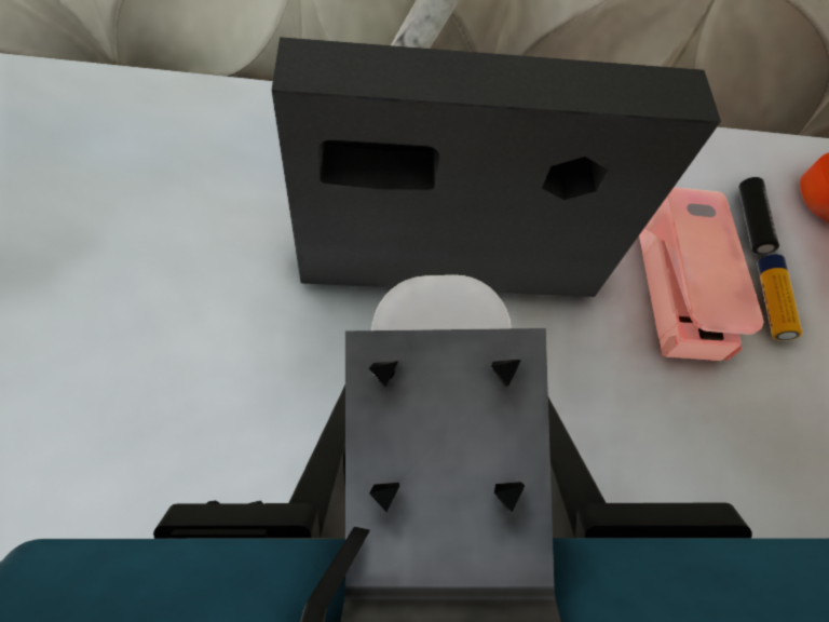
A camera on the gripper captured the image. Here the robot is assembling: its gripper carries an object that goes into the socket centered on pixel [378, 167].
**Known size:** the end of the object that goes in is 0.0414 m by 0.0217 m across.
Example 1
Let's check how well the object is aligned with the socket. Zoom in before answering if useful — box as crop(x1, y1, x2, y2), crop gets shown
crop(210, 0, 710, 500)
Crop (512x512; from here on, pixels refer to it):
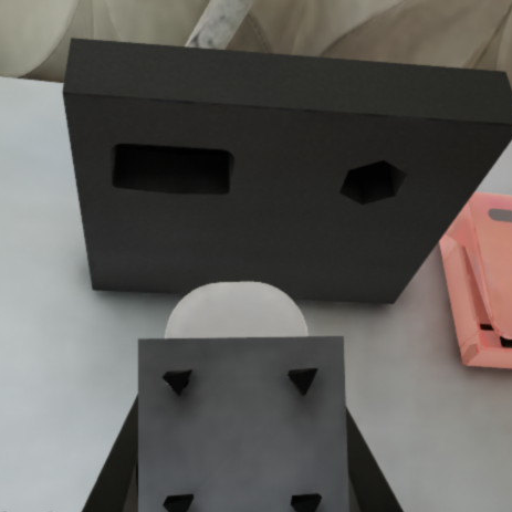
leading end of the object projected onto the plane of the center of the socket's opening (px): [231, 139]
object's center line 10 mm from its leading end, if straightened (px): [235, 316]
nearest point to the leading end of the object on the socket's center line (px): [166, 313]
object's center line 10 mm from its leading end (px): [236, 319]
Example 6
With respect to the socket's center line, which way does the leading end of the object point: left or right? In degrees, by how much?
left, 1 degree
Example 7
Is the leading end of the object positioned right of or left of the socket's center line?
right
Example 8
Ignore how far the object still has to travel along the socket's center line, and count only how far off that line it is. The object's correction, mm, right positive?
-22 mm
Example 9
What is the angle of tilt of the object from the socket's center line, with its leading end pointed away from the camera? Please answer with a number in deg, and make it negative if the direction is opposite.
-15
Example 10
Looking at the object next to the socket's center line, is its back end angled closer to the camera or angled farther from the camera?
farther
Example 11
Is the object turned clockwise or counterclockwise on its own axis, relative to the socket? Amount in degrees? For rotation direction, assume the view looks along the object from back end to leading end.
counterclockwise, 10 degrees
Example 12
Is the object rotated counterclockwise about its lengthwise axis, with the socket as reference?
yes
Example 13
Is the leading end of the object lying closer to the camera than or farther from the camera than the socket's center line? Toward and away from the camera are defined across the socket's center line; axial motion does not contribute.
closer
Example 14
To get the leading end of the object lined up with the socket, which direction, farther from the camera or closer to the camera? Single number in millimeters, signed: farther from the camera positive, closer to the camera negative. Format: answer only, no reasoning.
17
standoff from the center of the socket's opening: 61 mm
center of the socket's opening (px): [172, 171]
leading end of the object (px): [235, 287]
